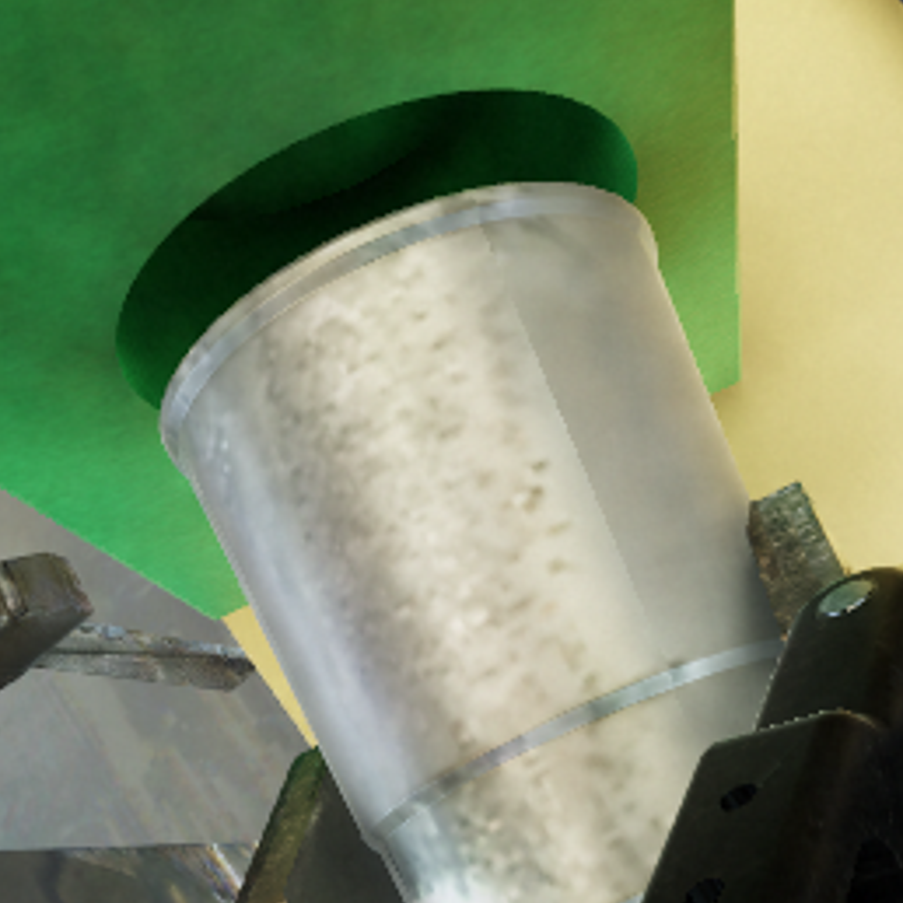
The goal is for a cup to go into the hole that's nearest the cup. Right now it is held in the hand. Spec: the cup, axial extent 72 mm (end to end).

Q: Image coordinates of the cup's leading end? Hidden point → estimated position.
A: [412, 348]

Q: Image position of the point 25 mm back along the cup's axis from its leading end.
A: [492, 525]

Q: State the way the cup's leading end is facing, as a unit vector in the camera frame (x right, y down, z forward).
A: [-0.38, -0.85, 0.37]

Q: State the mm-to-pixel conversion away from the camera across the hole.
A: 3.9

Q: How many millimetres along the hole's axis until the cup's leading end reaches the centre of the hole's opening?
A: 7.2 mm

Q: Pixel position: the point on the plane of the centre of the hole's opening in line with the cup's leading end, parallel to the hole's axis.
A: [391, 300]

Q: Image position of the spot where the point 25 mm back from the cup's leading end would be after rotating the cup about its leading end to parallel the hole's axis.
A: [490, 525]

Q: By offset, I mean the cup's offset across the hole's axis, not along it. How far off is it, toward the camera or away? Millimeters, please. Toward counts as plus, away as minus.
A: -4.7 mm

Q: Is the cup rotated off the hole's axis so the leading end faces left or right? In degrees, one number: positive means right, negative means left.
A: -0.7

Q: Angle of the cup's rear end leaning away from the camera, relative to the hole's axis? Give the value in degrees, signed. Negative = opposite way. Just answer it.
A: 1.2

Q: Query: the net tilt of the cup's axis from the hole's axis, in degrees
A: 1.4
